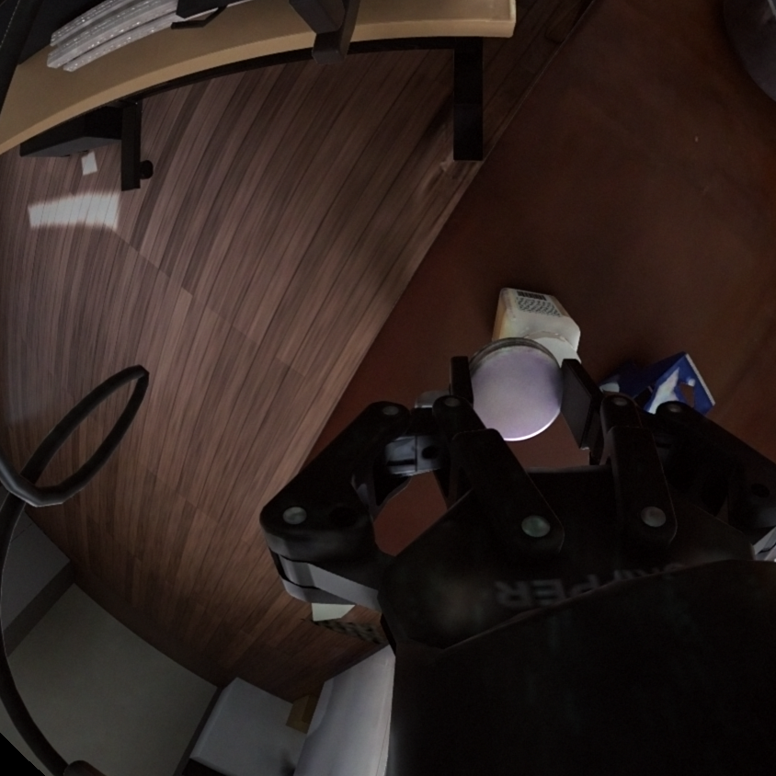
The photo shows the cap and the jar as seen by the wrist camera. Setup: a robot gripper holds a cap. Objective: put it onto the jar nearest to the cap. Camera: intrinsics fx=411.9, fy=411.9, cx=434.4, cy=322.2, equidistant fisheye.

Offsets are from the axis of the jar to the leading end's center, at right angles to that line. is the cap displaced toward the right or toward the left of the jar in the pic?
toward the left
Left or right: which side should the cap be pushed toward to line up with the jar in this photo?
right
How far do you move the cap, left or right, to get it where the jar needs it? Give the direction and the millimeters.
16 mm right
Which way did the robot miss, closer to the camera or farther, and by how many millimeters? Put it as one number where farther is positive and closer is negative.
-11 mm
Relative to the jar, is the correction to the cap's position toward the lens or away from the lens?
Away from the lens
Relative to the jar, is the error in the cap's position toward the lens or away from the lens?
Toward the lens
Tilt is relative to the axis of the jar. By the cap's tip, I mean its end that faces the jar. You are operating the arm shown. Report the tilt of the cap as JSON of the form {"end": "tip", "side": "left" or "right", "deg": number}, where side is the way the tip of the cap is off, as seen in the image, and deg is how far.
{"end": "tip", "side": "left", "deg": 6}
